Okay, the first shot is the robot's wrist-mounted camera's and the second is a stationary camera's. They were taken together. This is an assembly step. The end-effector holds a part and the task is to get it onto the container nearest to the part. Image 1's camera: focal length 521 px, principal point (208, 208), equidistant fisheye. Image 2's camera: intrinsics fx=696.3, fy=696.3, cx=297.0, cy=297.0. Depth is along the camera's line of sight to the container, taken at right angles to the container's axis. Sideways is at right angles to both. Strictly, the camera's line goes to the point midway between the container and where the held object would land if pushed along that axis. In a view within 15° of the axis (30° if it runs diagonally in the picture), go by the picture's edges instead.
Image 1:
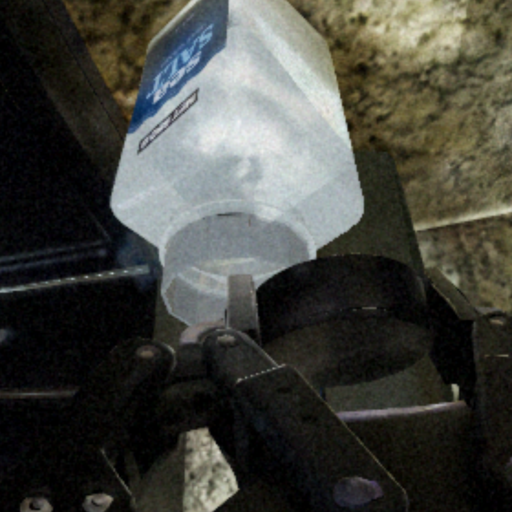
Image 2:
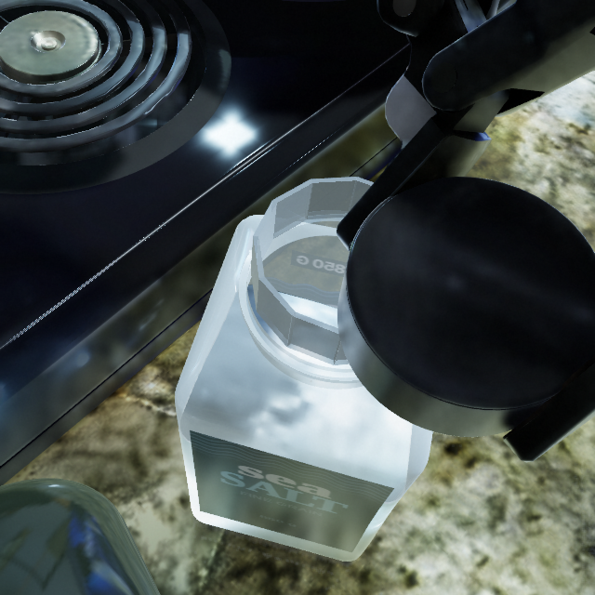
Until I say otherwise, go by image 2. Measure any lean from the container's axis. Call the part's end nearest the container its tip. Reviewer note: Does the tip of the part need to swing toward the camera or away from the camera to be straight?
The tip needs to swing 4° toward the camera.

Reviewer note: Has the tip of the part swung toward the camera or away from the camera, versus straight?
The tip has swung 4° away from the camera.

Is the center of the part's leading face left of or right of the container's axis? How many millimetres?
Right, 29.9 mm

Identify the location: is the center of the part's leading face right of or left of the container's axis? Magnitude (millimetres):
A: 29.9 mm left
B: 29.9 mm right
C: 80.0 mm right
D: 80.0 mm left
B

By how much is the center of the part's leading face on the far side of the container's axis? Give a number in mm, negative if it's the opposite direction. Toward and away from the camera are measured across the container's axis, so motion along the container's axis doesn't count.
-12.1

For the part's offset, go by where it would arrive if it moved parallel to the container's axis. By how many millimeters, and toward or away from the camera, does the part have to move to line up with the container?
12.1 mm away from the camera.

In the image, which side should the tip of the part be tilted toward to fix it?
Left

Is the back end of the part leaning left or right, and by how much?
Left, 2°
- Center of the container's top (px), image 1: (237, 300)
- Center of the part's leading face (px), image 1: (337, 301)
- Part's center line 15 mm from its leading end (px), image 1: (342, 345)
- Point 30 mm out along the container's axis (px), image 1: (236, 385)
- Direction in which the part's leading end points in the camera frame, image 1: [0.02, -0.78, 0.62]
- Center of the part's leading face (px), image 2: (455, 321)
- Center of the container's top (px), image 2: (350, 249)
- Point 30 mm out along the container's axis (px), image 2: (372, 169)
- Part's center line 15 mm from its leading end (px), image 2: (472, 289)
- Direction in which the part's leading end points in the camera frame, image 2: [-0.04, 0.48, 0.88]
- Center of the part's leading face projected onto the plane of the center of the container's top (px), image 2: (449, 332)
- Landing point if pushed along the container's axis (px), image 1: (335, 287)
